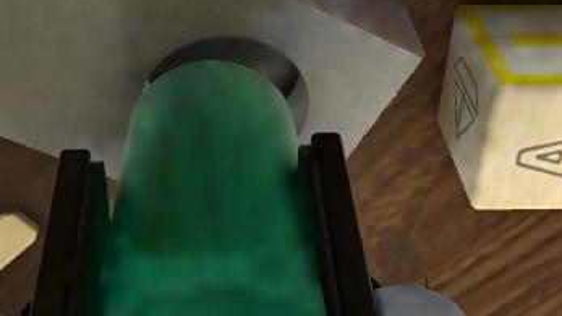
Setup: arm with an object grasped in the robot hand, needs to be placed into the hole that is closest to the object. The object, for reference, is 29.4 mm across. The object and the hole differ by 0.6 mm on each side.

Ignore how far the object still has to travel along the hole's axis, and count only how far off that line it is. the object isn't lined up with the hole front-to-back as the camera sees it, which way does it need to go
forward, toward the camera
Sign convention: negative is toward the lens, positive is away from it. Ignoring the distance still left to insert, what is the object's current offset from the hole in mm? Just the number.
1.5
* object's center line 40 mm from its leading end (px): [213, 279]
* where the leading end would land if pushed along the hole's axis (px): [211, 114]
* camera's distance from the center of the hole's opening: 15.6 cm
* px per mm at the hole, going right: 5.5
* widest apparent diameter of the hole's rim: 168 px
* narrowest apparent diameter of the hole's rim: 136 px
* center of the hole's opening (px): [225, 107]
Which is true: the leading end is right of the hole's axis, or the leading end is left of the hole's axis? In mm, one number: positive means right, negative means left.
-2.6
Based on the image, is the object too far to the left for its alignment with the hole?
Yes
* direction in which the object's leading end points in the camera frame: [-0.03, -0.36, 0.93]
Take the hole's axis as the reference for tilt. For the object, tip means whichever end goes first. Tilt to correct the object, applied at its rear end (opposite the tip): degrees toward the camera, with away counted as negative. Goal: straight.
-9°
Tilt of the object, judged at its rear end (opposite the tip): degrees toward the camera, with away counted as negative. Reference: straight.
9°
